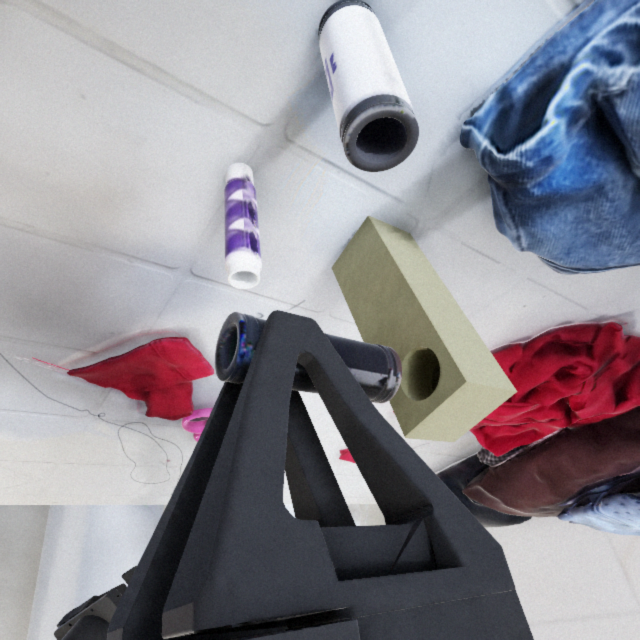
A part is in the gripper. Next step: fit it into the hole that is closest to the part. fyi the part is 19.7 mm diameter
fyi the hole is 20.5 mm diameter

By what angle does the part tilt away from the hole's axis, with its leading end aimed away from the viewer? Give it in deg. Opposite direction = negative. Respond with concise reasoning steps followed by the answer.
Leading end at (382, 374)
50 mm back along its center line: (250, 350)
If it were straight, that would be at (251, 350)
The difference has a component of 1.6 px away from the viewer
At about 1.44 px/mm, that's 1.6 / 1.44 = 1.1 mm
Its rear end leans asin(1.1 / 50) = 1° that way, so its leading end points toward the viewer
Final answer: -1
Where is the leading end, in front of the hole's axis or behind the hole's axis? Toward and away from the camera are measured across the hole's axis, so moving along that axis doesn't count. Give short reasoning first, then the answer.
Leading end at (382, 374), hole at (418, 373)
Gap along the axis ≈ 20.6 mm
Pushed straight in, it lands at (424, 382)
Its miss has a component of 7.0 px toward the viewer
Scale that way ≈ 1.98 px/mm
Offset = 7.0 / 1.98 = 3.5 mm
Final answer: In front
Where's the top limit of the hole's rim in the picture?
(423, 346)
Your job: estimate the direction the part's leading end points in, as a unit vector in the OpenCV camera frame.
[0.83, 0.20, 0.51]
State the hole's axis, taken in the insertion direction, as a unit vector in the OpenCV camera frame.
[0.82, 0.20, 0.53]
